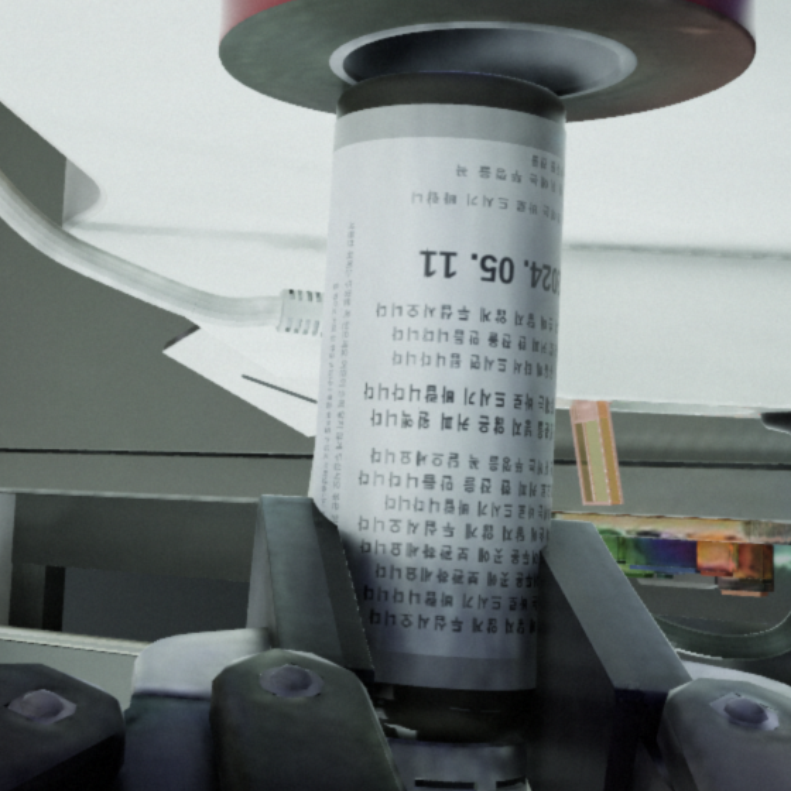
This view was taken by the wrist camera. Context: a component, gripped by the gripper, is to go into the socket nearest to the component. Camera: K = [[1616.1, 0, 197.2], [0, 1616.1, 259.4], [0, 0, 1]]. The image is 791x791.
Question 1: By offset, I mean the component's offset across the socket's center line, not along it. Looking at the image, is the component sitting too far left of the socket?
Yes
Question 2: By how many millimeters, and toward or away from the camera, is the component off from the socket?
9.1 mm away from the camera.
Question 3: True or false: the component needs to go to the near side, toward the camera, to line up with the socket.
True
